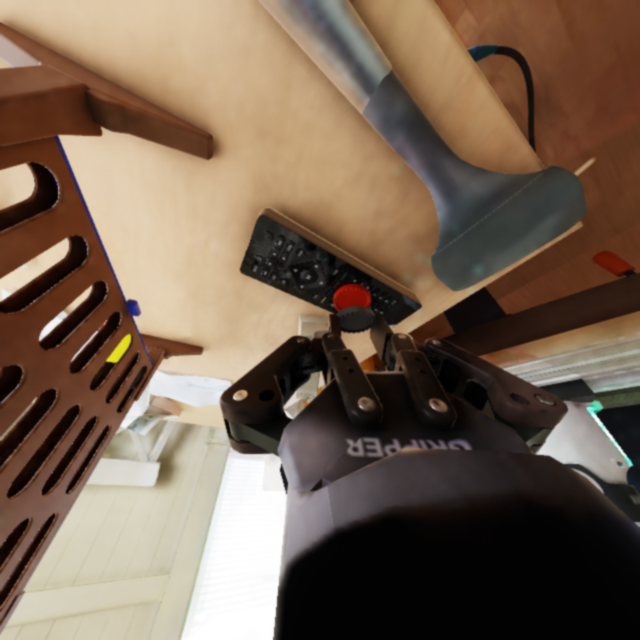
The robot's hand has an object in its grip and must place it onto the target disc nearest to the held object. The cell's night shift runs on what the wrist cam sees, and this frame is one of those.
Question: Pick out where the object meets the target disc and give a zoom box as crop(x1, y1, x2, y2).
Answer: crop(300, 260, 400, 360)
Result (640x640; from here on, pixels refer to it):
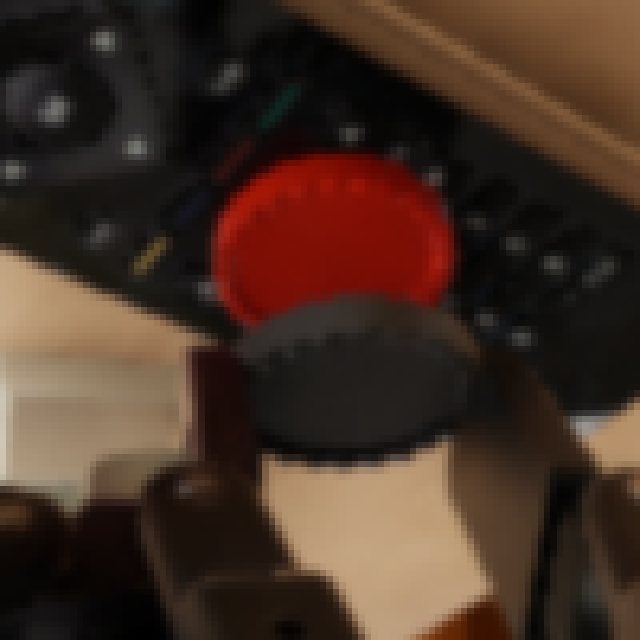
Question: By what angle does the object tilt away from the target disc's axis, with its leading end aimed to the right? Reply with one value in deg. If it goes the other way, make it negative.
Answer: 1
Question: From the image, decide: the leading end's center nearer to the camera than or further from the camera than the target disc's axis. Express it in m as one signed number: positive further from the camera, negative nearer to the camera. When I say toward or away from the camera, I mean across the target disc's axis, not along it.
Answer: 0.0003
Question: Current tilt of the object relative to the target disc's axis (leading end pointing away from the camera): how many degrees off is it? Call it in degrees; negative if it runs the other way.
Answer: -7
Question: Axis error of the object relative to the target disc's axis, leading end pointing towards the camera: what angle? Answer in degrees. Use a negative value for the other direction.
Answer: 7
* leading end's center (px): [347, 367]
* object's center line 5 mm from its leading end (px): [351, 399]
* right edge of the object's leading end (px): [478, 353]
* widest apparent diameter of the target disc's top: 242 px
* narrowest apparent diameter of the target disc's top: 167 px
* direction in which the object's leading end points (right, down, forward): [0.01, -0.84, 0.55]
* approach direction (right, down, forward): [0.02, -0.76, 0.64]
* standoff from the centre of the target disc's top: 0.0172 m
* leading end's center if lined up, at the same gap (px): [345, 365]
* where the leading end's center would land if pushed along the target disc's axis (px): [336, 273]
